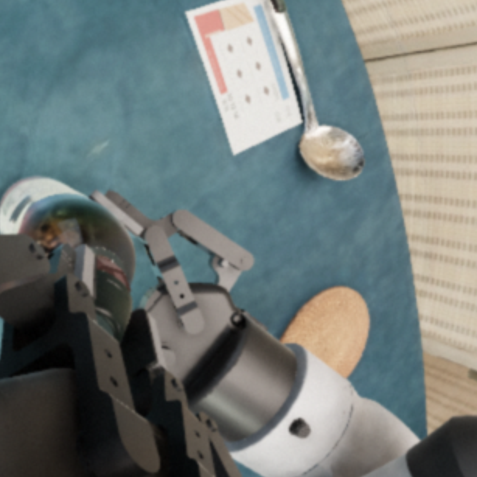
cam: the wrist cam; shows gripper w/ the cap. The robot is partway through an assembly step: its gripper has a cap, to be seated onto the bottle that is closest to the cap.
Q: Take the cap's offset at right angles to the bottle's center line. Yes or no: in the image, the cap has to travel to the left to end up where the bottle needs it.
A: No

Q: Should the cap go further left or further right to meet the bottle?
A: right

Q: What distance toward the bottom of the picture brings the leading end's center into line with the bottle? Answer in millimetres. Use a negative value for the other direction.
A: +4.4

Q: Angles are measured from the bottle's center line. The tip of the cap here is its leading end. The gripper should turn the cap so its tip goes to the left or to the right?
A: So the tip goes to the left.

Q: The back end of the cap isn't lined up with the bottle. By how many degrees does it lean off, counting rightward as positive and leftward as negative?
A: -31°

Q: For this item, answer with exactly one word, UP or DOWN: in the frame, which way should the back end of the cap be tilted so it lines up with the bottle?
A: UP
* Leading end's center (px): x=95, y=297
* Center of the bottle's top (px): x=103, y=292
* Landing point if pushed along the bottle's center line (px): x=85, y=284
